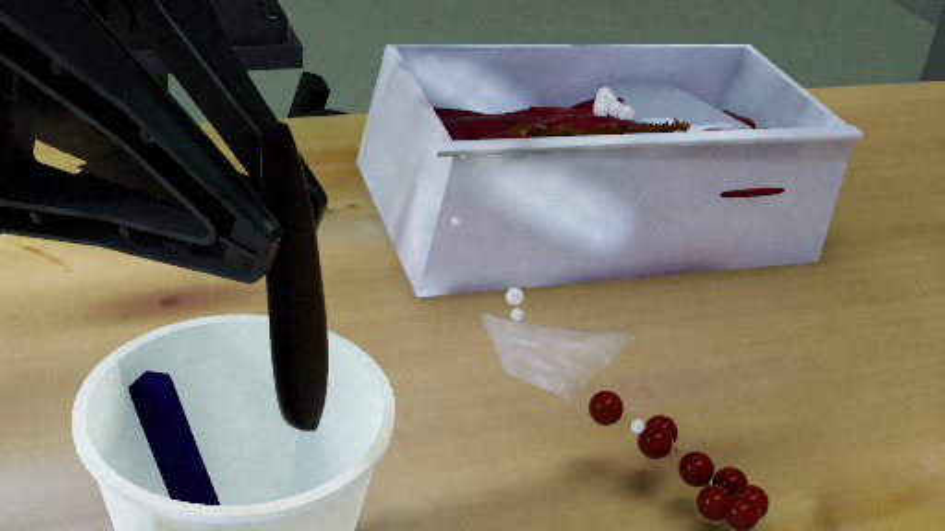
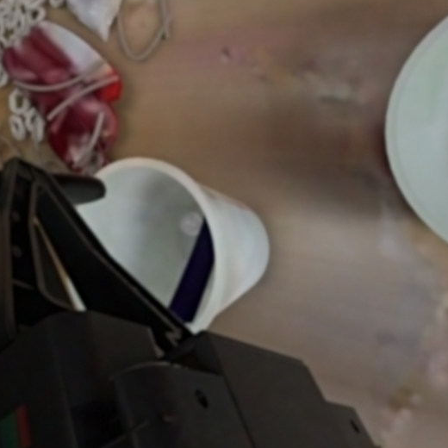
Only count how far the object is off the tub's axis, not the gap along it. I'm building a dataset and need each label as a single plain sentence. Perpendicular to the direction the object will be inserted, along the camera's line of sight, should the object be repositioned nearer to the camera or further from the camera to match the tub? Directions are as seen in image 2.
It should be repositioned nearer to the camera.

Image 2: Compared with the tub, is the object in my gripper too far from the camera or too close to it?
It's too far from the camera.

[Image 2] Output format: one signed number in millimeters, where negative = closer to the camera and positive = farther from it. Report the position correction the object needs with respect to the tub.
-7.4

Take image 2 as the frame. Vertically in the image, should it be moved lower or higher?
Lower

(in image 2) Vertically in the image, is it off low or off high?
High

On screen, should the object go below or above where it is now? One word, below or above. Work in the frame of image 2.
below

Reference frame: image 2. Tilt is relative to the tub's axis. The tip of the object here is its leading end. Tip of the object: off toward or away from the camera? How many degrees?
Away, 6°

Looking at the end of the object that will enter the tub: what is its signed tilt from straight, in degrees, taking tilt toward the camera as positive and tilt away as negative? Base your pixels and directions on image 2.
-6°

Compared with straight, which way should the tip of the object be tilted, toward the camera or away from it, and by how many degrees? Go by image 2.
Toward the camera, 6°
